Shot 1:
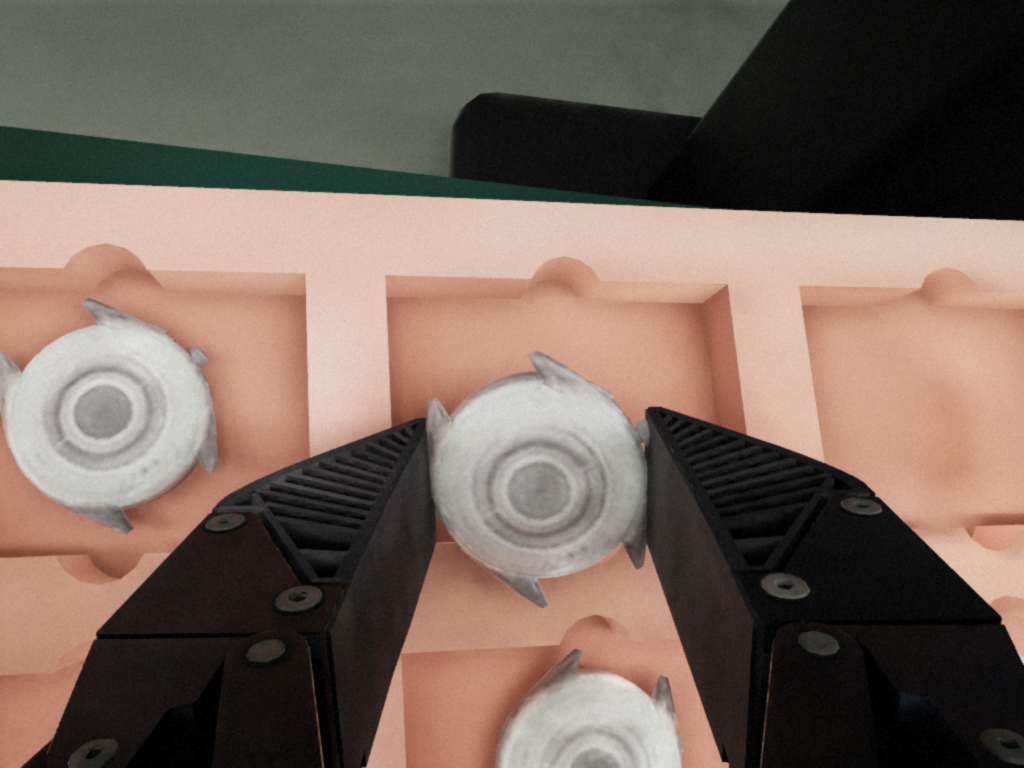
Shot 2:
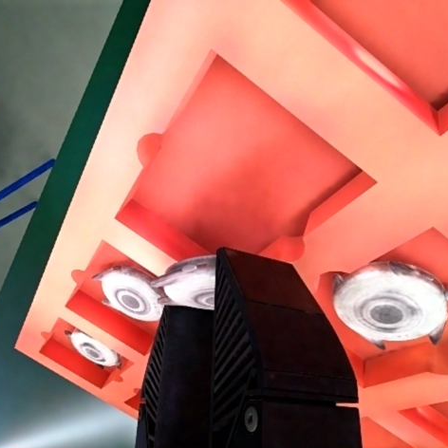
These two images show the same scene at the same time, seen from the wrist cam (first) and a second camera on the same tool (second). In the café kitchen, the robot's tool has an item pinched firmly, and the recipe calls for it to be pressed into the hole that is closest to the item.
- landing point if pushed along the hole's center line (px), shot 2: [236, 245]
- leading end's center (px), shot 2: [222, 273]
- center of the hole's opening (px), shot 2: [220, 203]
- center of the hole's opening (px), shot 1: [572, 405]
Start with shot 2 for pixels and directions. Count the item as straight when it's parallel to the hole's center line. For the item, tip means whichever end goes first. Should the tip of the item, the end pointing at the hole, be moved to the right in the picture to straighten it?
Yes
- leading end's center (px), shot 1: [538, 468]
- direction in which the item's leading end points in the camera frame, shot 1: [0.02, -0.29, 0.96]
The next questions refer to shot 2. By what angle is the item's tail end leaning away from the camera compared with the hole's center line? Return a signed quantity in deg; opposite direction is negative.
17
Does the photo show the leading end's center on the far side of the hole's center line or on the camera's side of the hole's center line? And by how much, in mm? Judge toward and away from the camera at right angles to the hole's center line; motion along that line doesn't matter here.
far side, 15 mm
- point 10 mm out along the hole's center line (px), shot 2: [211, 219]
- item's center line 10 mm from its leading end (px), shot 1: [538, 490]
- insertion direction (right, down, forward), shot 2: [0.37, -0.68, 0.64]
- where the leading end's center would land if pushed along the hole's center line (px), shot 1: [524, 474]
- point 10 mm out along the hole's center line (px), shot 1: [583, 398]
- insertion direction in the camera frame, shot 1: [-0.15, 0.19, 0.97]
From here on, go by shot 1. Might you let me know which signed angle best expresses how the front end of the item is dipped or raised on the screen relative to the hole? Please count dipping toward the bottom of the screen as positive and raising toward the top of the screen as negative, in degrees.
-28°
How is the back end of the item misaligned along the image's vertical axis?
Tilted down
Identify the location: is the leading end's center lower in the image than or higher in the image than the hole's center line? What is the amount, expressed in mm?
lower, 16 mm
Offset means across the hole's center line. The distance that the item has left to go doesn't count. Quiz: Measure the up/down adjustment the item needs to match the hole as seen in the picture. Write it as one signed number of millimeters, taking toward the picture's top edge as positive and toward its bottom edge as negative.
+16 mm
